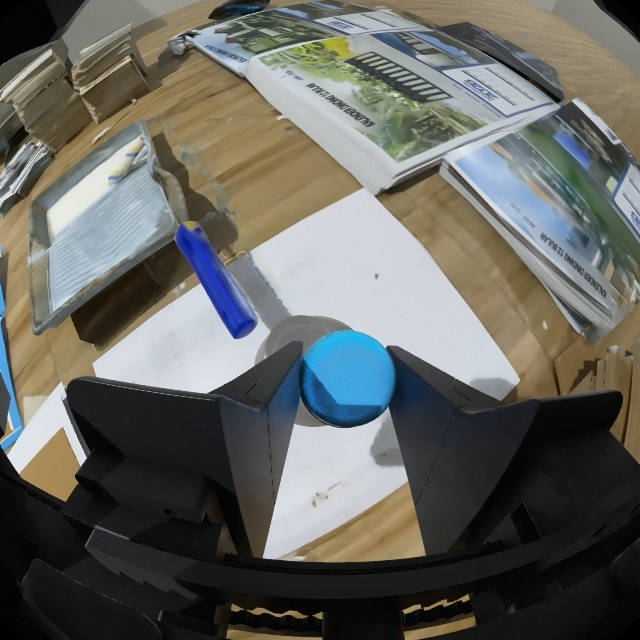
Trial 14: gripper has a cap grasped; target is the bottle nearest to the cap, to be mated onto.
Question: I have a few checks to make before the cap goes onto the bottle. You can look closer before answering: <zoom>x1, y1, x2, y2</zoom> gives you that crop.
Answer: <zoom>180, 260, 450, 530</zoom>
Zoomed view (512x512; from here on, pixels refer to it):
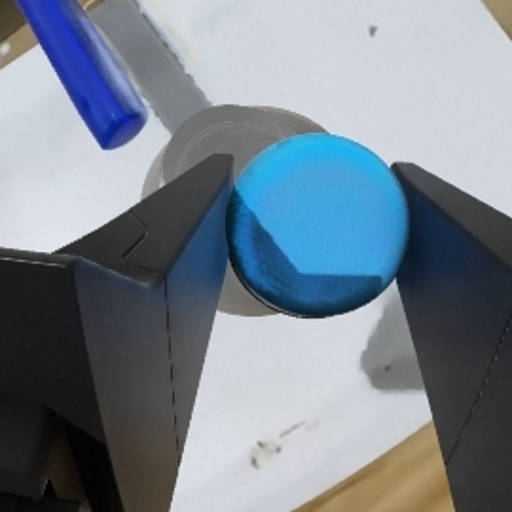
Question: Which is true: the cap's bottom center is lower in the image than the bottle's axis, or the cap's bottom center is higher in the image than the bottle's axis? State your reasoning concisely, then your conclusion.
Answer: Bottom at (309, 235), bottle at (227, 166)
Gap along the axis ≈ 3.1 mm
Pushed straight on, it lands at (309, 236)
Its miss has a component of 70.6 px down in the image
Scale that way ≈ 5.04 px/mm
Offset = 70.6 / 5.04 = 14.0 mm
=> Lower
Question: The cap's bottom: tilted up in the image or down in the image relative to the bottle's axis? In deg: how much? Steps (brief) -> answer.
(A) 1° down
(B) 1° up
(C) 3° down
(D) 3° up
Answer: Bottom at (309, 235)
10 mm back along its center line: (317, 227)
If it were straight, that would be at (312, 230)
The difference has a component of 3.3 px up in the image
At about 5.77 px/mm, that's 3.3 / 5.77 = 0.6 mm
Its top leans asin(0.6 / 10) = 3° that way, so its bottom points down in the image
=> C
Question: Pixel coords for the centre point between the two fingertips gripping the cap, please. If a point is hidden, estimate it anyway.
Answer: (300, 183)
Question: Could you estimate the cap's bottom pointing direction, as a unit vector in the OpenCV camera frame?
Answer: [-0.05, 0.34, 0.94]
